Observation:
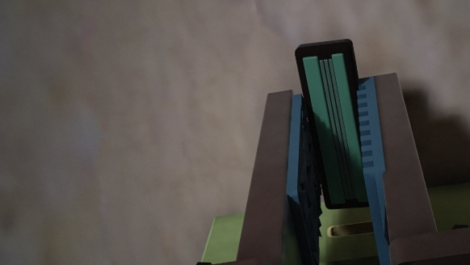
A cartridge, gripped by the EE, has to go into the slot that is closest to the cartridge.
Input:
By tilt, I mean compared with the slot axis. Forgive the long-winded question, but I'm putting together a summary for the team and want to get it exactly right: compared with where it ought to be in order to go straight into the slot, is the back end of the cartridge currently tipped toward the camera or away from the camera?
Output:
Toward
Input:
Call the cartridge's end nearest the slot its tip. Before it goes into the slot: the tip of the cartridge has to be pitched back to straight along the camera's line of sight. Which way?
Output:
Toward the lens
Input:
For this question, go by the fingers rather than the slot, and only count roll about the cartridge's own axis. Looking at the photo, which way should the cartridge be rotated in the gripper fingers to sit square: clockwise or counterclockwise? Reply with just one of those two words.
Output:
counterclockwise
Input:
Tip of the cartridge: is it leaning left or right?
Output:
Right.
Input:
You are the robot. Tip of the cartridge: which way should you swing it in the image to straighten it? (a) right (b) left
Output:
b
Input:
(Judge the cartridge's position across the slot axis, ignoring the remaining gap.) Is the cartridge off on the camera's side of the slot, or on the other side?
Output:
the camera's side
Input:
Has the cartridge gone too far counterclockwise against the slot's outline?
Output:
No
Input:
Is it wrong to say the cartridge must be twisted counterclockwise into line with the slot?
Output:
No
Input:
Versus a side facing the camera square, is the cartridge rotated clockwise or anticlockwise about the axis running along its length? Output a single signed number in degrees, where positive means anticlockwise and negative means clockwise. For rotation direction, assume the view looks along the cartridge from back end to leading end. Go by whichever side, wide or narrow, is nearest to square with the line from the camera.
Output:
-14
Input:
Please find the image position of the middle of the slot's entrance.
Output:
(358, 228)
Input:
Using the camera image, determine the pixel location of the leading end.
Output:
(352, 205)
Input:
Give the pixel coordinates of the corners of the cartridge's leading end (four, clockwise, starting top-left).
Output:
(328, 202), (380, 198), (378, 208), (325, 211)
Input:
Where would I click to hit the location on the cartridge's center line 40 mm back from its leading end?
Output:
(322, 43)
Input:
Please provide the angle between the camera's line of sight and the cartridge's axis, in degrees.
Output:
62°
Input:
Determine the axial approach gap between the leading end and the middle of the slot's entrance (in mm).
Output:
7 mm
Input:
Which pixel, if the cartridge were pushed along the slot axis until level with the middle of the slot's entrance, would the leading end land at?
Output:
(357, 232)
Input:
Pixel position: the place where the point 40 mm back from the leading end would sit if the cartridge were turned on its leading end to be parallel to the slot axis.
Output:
(327, 38)
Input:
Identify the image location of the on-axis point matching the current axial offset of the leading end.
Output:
(354, 201)
